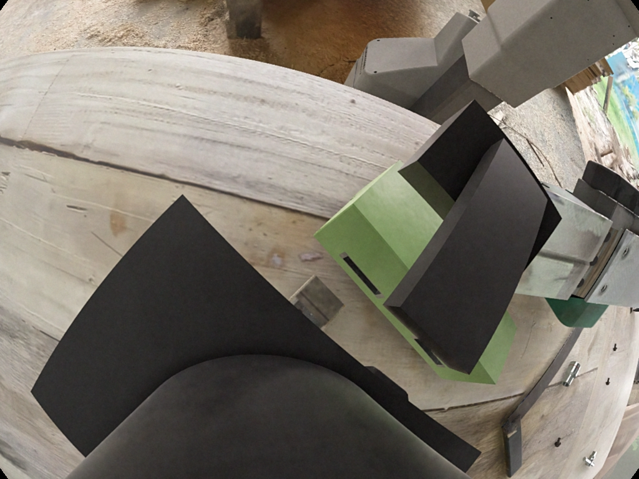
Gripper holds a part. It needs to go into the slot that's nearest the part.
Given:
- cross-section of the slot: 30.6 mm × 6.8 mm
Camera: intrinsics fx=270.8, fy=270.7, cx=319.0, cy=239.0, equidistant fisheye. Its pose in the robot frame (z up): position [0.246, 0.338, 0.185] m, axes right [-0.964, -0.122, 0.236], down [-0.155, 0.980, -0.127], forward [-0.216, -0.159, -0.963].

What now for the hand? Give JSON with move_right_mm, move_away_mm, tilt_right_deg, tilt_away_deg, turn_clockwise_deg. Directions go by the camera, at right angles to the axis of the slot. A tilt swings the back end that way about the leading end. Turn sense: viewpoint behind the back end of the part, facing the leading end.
{"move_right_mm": 9.0, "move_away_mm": -10.7, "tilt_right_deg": 1, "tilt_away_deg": -4, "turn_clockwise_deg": 6}
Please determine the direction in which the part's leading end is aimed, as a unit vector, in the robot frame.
[-0.63, -0.76, -0.15]
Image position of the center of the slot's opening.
(362, 276)
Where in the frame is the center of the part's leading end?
(329, 290)
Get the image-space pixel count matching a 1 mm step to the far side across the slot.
0.8
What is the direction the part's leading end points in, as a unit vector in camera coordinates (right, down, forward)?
[0.67, -0.62, 0.40]
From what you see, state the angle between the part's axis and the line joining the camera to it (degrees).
72 degrees
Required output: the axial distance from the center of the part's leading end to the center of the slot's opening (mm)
15.9 mm
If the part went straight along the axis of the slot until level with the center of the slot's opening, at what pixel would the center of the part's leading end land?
(345, 272)
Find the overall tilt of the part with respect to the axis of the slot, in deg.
4 degrees
